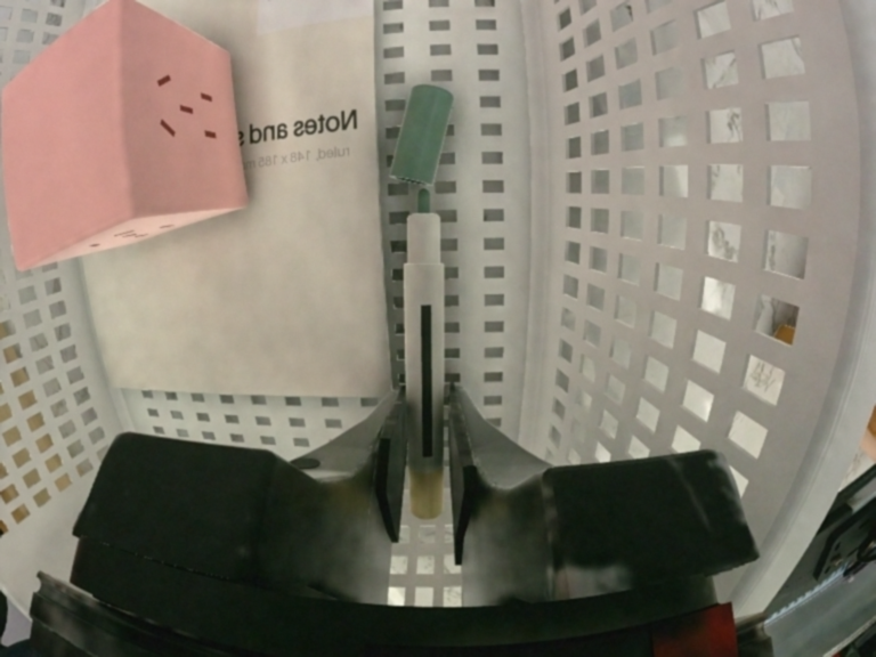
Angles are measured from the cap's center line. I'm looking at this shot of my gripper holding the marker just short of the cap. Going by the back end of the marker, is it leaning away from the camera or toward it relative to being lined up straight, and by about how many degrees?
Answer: Toward the camera, 5°
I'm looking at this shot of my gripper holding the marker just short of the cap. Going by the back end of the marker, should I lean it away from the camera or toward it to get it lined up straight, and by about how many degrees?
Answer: Away from the camera, 5°
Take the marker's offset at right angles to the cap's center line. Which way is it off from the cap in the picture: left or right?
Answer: Right
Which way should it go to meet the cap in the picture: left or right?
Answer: Left
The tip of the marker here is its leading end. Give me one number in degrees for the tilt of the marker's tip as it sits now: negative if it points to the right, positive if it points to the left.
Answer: +13°
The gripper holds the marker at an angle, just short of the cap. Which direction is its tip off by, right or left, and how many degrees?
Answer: Left, 13 degrees
